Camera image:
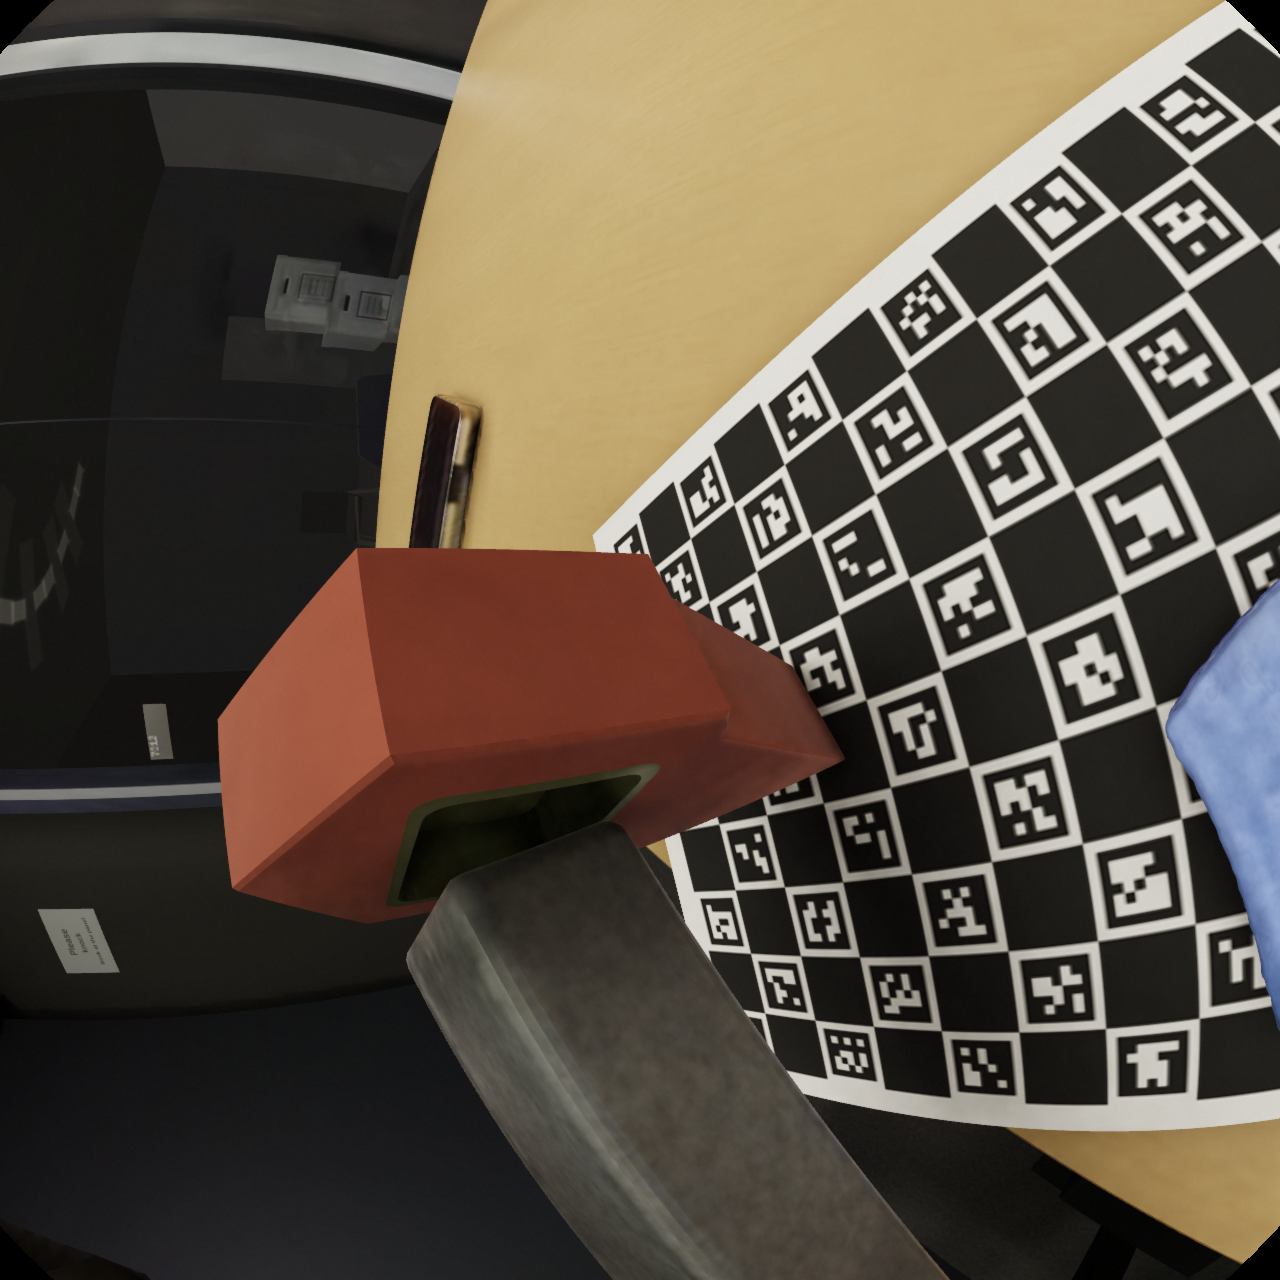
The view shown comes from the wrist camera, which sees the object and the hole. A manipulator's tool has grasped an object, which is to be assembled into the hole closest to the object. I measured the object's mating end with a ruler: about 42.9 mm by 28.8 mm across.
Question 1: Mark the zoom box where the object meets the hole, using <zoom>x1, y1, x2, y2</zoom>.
<zoom>90, 510, 860, 1280</zoom>
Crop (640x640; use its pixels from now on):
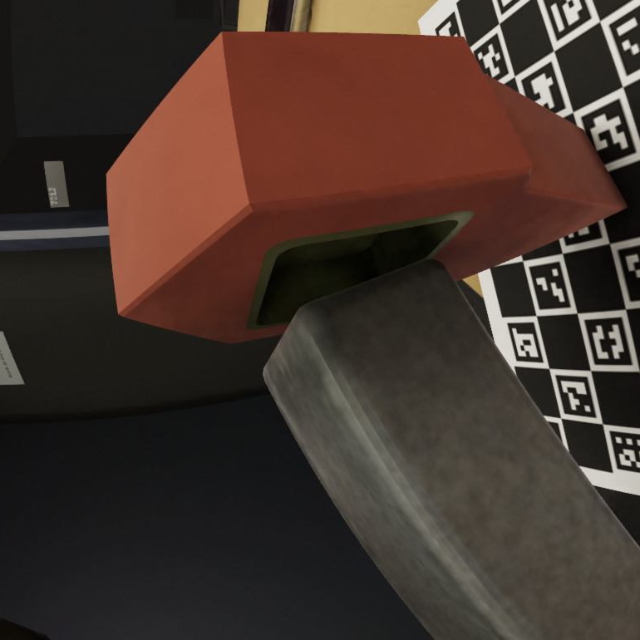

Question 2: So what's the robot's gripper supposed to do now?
Swing the object's back end 9.3° left, pivoting on its leading end. Roll it 3.5° counterclockwise, as seen from its back end. Shift the object 3.3 mm right and 3.0 mm to the near side. Then push it straight in.

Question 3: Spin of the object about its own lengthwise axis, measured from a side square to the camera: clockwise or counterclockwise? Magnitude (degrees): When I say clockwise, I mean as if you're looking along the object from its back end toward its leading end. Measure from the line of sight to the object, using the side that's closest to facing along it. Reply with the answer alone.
22.6° clockwise

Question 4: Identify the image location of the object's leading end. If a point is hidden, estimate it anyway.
[337, 317]

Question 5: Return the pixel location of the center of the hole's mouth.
[344, 282]

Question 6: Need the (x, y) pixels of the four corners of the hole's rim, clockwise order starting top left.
[279, 248], [466, 215], [382, 300], [254, 327]

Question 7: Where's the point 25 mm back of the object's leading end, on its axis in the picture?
[404, 433]

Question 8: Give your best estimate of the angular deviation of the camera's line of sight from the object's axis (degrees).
79.4

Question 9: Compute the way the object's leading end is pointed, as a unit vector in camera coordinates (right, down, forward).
[-0.52, -0.75, 0.41]

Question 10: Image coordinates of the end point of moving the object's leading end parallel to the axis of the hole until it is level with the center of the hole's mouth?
[329, 291]

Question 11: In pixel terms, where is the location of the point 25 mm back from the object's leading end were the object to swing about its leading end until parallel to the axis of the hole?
[384, 442]

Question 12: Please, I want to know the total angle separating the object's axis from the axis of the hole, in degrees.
9.4
